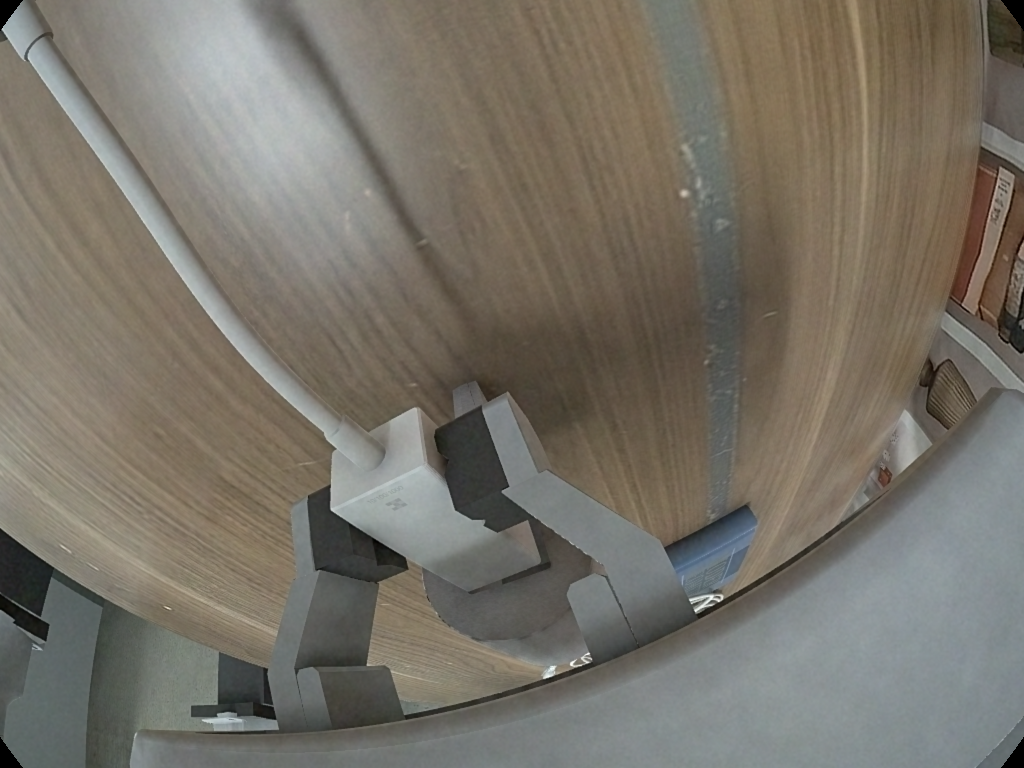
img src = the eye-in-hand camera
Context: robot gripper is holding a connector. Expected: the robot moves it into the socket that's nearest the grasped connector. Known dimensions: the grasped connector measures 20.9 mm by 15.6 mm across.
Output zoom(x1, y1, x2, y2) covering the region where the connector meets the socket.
zoom(290, 330, 620, 660)
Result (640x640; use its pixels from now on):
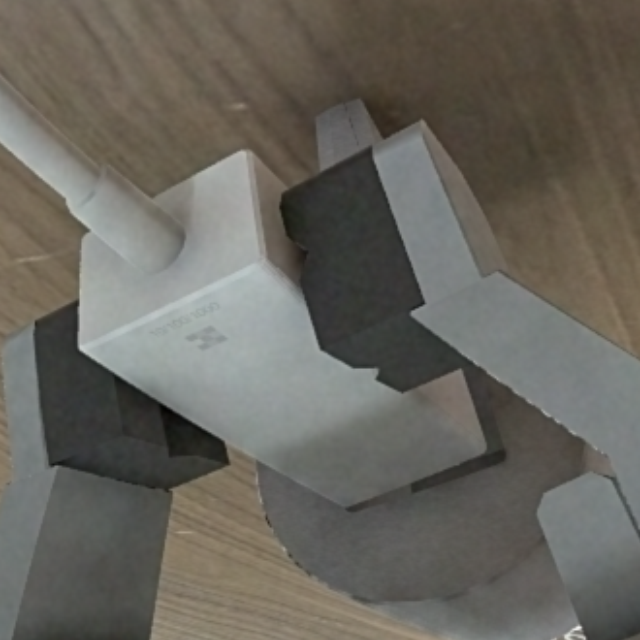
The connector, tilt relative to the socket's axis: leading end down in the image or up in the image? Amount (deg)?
up, 2 degrees
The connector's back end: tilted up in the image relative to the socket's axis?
no
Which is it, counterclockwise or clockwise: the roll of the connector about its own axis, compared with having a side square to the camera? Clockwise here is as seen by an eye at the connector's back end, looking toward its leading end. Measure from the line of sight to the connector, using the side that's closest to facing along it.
clockwise
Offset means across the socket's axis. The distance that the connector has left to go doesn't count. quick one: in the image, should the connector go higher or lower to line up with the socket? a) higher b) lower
a
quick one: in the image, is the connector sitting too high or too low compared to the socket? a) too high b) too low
b
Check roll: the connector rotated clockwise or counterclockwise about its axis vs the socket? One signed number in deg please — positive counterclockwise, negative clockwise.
1
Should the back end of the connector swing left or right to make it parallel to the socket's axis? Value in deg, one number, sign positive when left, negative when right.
-6
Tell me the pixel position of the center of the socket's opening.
(411, 432)
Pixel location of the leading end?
(401, 430)
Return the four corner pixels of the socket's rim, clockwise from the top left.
(325, 405), (474, 351), (508, 460), (346, 514)
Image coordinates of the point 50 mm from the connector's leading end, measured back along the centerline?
(153, 239)
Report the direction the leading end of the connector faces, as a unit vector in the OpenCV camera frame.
[0.41, 0.62, 0.67]
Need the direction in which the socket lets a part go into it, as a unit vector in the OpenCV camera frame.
[0.32, 0.67, 0.67]
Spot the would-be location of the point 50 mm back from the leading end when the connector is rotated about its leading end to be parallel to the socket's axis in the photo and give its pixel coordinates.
(201, 209)
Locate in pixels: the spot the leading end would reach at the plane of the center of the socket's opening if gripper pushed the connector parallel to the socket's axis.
(407, 437)
